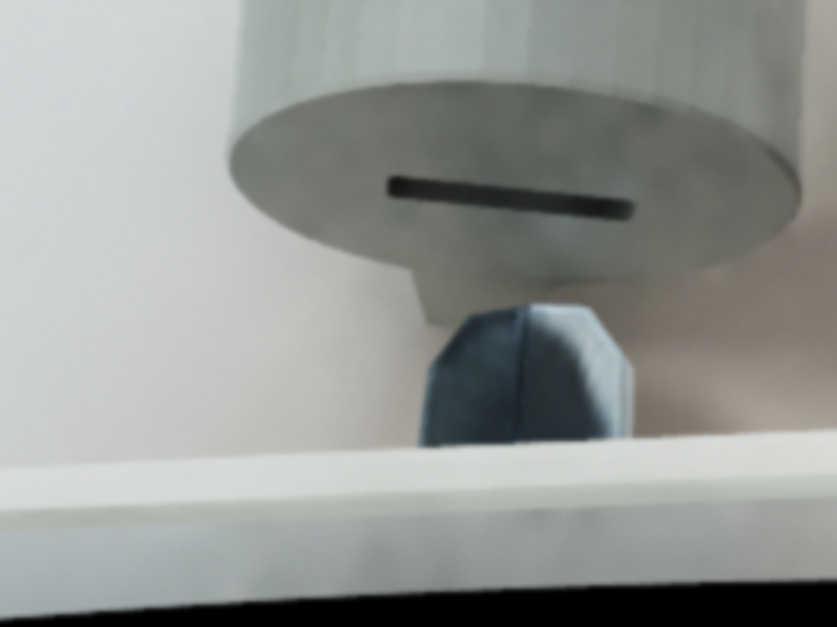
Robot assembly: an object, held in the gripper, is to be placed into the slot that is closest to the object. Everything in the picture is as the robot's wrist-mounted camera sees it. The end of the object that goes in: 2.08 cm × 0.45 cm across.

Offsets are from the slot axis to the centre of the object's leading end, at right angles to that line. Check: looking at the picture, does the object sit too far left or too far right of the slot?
Too far right
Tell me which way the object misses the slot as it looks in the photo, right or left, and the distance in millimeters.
Right, 3 millimeters
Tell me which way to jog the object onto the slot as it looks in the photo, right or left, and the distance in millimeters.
Left, 3 millimeters
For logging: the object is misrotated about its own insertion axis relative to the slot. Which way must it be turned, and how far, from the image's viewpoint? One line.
clockwise 25 degrees
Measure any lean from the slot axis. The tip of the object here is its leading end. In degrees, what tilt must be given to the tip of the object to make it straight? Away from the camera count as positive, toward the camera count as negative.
-8°
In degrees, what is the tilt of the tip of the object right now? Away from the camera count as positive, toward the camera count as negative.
+8°
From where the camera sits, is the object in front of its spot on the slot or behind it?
behind
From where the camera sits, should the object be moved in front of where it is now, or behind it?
in front
